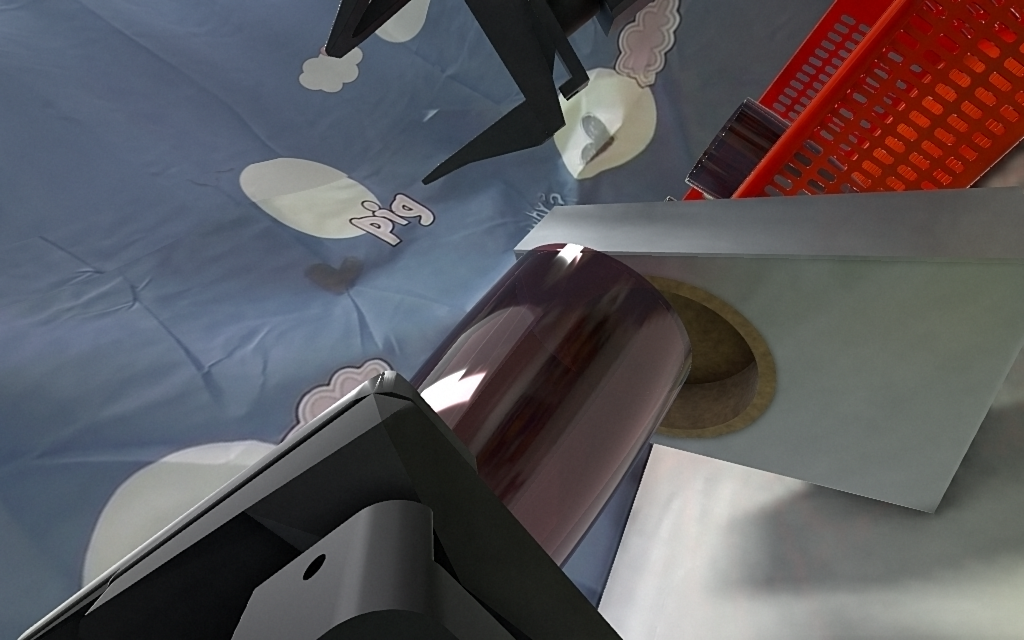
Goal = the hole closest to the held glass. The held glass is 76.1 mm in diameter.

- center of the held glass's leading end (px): (591, 327)
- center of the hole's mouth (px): (652, 365)
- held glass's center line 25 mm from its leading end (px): (556, 372)
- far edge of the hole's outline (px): (623, 413)
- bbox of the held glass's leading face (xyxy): [511, 242, 691, 396]
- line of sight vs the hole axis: 46°
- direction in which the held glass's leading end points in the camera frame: [0.59, -0.64, 0.49]
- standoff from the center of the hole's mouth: 13.2 mm
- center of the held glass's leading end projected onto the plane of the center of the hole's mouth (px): (603, 307)
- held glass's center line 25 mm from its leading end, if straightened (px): (565, 371)
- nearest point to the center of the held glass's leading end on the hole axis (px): (643, 387)

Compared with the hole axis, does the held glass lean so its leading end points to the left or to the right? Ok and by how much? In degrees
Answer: 7° right

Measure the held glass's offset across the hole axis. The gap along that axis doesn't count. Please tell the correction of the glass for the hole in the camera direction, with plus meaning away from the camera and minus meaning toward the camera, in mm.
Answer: +18.3 mm

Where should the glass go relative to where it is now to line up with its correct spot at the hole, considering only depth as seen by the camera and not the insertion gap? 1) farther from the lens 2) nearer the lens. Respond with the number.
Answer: 1

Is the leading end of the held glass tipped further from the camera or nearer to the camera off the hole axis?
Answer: nearer

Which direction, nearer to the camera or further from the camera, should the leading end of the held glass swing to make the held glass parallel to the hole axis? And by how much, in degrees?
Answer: 9° further
